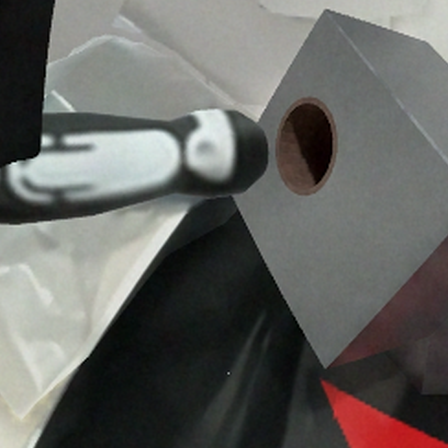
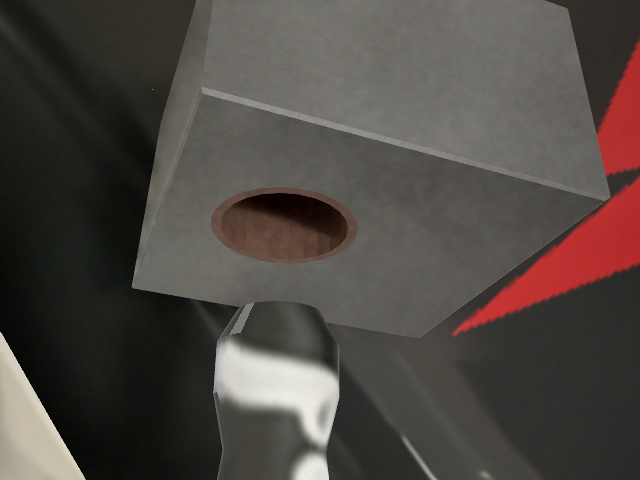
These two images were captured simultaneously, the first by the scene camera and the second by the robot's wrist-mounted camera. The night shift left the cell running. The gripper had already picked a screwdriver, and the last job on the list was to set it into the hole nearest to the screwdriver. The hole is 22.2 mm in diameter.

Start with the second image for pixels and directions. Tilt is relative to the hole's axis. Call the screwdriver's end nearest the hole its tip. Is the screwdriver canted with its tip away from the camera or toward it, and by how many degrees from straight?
Tip toward the camera, 8°
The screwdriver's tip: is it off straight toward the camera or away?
Toward, by 8°.
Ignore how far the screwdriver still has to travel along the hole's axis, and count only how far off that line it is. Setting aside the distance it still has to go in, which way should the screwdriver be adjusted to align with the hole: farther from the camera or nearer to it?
Nearer
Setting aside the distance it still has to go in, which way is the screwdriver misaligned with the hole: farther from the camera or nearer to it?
Farther
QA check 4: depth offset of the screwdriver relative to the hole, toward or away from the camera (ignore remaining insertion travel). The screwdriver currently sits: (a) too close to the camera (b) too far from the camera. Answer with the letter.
b
